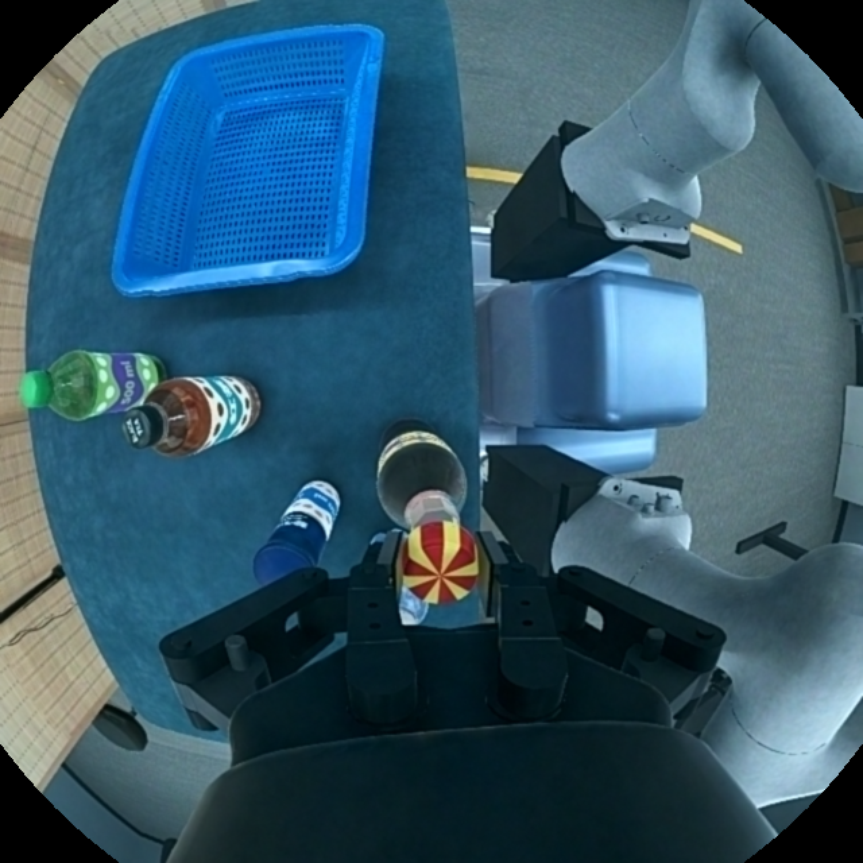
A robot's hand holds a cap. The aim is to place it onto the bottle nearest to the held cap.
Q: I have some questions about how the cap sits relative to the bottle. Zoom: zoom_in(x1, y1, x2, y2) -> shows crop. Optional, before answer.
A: zoom_in(370, 450, 510, 590)
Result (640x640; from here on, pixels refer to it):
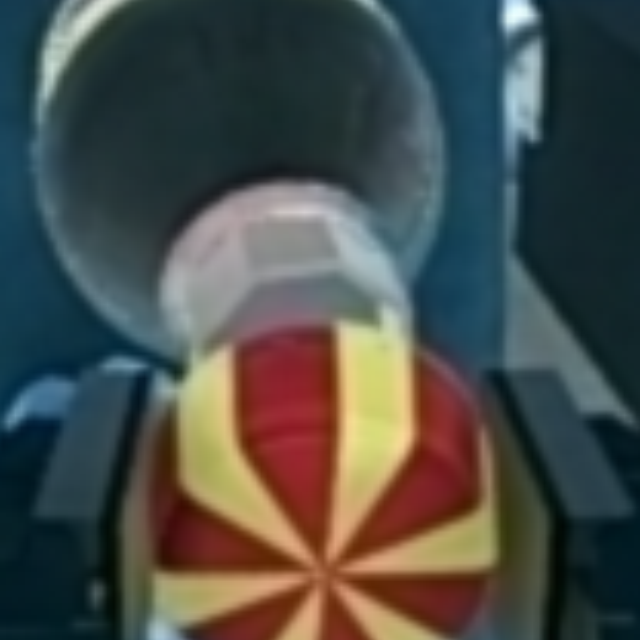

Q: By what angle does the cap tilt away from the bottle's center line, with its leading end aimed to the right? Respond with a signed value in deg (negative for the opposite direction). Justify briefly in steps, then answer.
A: Leading end at [319, 470]
10 mm back along its center line: [322, 525]
If it were straight, that would be at [335, 521]
The difference has a component of 13.3 px to the left
At about 11.31 px/mm, that's 13.3 / 11.31 = 1.2 mm
Its rear end leans asin(1.2 / 10) = 7° that way, so its leading end points to the right
So: +7

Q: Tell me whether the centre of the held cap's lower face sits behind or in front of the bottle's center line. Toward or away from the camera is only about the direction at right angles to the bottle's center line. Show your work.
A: Leading end at [319, 470], bottle at [306, 365]
Gap along the axis ≈ 28.8 mm
Pushed straight on, it lands at [283, 350]
Its miss has a component of 21.4 px toward the viewer
Scale that way ≈ 8.16 px/mm
Offset = 21.4 / 8.16 = 2.6 mm
So: in front

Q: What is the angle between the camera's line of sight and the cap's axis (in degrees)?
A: 30°

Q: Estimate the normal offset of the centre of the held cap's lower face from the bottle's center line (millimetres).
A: 3.2 mm
